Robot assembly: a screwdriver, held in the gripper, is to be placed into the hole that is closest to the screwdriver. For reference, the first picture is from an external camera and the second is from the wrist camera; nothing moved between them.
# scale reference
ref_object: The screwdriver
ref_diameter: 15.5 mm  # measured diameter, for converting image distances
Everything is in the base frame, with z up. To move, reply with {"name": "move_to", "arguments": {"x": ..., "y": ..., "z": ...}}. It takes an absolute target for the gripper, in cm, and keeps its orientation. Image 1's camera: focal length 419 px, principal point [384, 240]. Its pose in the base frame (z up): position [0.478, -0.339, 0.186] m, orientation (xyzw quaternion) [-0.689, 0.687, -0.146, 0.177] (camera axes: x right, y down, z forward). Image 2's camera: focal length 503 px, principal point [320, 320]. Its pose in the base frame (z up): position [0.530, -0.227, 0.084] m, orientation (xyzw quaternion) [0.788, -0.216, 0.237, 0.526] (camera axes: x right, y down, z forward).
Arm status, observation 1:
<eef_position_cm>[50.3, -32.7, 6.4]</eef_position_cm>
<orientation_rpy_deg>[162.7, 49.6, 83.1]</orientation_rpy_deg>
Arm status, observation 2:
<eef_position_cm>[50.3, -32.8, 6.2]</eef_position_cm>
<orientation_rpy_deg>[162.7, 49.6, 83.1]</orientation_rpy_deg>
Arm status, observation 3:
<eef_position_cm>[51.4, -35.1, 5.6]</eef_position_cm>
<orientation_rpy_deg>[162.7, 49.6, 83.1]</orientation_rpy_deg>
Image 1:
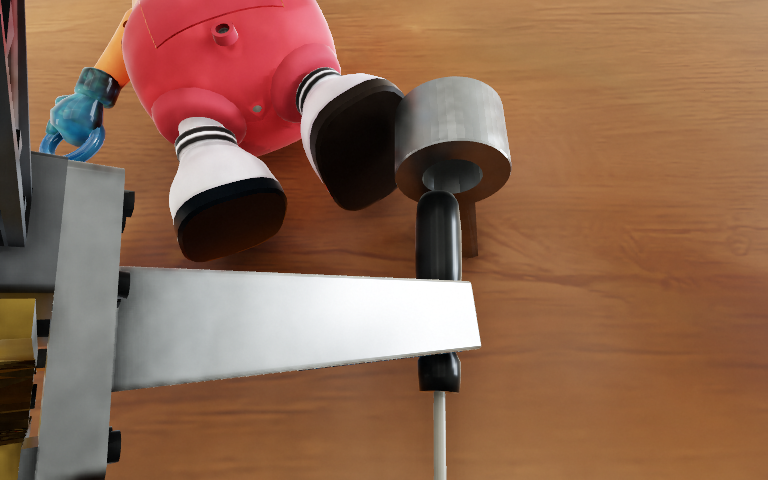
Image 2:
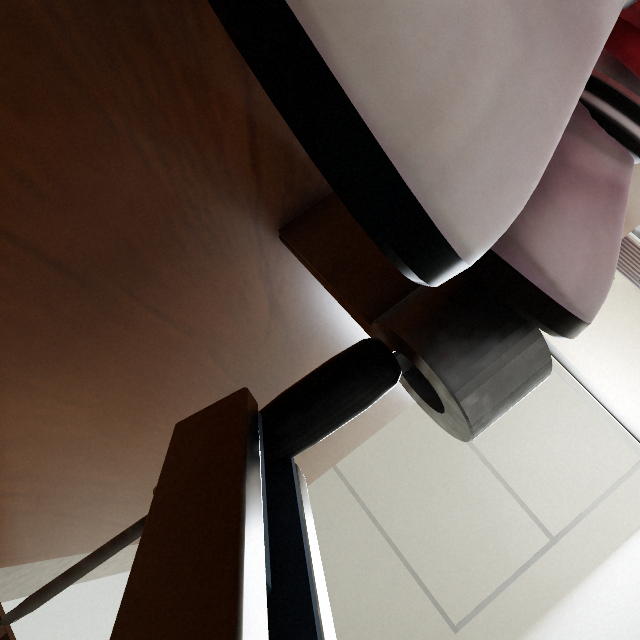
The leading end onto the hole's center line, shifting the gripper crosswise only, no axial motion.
{"name": "move_to", "arguments": {"x": 51.4, "y": -35.5, "z": 6.5}}
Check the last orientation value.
[162.7, 49.6, 83.1]
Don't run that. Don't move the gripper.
{"name": "move_to", "arguments": {"x": 51.4, "y": -35.1, "z": 5.6}}
